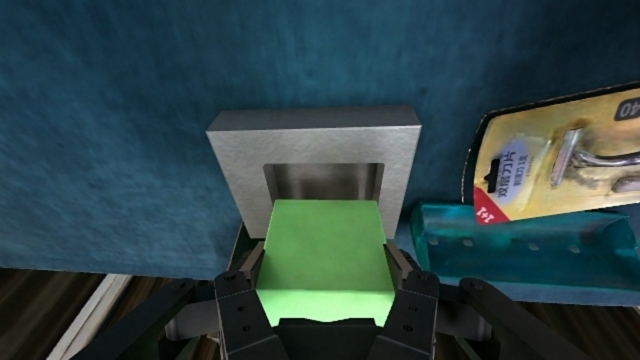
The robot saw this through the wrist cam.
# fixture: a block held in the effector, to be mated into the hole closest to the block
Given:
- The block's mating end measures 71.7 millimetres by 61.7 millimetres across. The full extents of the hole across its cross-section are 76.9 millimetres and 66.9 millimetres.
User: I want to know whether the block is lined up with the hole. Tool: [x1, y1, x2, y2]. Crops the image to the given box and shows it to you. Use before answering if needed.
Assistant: [160, 120, 390, 350]
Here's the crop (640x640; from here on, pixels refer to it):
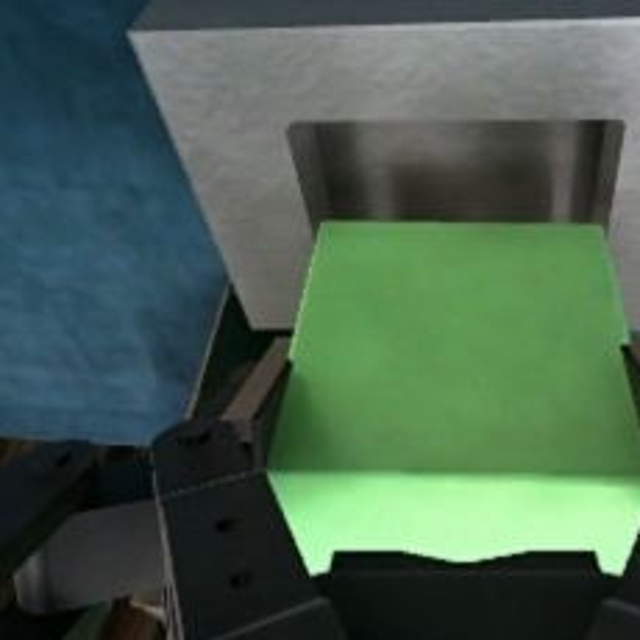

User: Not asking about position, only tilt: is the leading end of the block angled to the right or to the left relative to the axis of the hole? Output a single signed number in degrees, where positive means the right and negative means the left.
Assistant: 0

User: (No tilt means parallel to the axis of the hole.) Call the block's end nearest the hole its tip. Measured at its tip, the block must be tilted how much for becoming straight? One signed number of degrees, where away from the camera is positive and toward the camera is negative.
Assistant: -5°

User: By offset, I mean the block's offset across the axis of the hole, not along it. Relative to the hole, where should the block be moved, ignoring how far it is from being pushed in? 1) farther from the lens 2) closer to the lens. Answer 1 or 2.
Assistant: 2

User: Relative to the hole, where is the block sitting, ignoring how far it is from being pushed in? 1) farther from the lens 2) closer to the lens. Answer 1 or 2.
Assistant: 1

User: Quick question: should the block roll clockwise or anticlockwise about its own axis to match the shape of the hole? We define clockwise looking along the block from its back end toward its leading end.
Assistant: Anticlockwise
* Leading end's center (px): (459, 301)
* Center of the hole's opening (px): (457, 224)
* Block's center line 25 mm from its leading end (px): (456, 378)
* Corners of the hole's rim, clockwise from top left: (280, 121), (626, 115), (597, 304), (330, 303)
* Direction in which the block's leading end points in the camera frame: [0.05, -0.60, 0.80]
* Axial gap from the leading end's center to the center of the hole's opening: 4 mm
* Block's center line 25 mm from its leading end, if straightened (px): (456, 383)
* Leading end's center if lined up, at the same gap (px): (456, 235)
